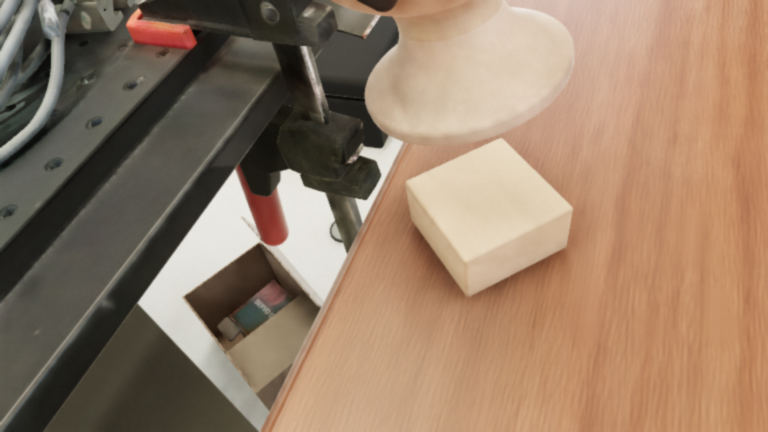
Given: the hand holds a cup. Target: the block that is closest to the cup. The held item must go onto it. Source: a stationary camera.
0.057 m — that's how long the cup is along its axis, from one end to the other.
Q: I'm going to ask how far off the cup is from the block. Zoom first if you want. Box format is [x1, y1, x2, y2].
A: [270, 0, 680, 410]
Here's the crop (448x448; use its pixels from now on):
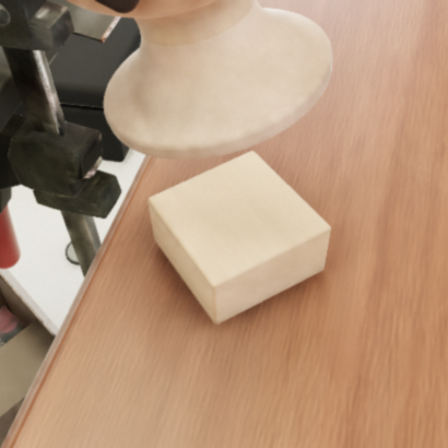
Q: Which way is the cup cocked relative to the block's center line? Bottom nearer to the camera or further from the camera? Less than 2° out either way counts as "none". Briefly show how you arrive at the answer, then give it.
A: If it were straight, the cup would be seen about 54° from end-on
It's seen about 57° from end-on
Its top leans 57 - 54 = 3° further from the camera, so its bottom points nearer to the camera
So: Nearer
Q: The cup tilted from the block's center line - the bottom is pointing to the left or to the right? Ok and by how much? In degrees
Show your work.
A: Bottom at (215, 87)
10 mm back along its center line: (202, 40)
If it were straight, that would be at (213, 39)
The difference has a component of 10.9 px to the left
At about 5.84 px/mm, that's 10.9 / 5.84 = 1.9 mm
Its top leans asin(1.9 / 10) = 11° that way, so its bottom points to the right
So: Right, 11°
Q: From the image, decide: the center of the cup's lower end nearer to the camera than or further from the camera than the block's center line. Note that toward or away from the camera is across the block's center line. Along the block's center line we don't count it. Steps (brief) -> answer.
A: Bottom at (215, 87), block at (234, 211)
Gap along the axis ≈ 29.7 mm
Pushed straight on, it lands at (218, 198)
Its miss has a component of 13.5 px further from the camera
Scale that way ≈ 3.34 px/mm
Offset = 13.5 / 3.34 = 4.0 mm
So: Further
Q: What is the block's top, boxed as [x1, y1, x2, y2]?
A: [145, 147, 334, 287]
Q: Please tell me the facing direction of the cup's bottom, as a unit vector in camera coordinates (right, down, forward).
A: [0.32, 0.66, 0.68]
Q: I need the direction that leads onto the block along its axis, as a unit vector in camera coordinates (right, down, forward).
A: [0.14, 0.64, 0.75]
